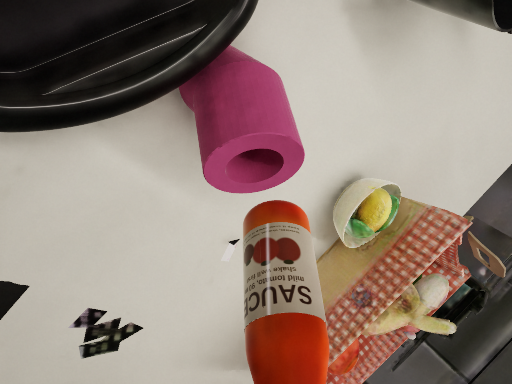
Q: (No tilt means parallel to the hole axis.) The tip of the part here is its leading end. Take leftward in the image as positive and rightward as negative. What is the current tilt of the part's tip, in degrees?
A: -7°
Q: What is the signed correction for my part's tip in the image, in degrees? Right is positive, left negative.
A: -7°
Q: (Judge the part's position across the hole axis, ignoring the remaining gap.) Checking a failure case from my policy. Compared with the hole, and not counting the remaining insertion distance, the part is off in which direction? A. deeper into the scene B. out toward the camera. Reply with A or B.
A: B
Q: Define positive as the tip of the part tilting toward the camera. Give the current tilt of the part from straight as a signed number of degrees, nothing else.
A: -13
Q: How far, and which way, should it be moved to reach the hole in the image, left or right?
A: 4.0 mm left
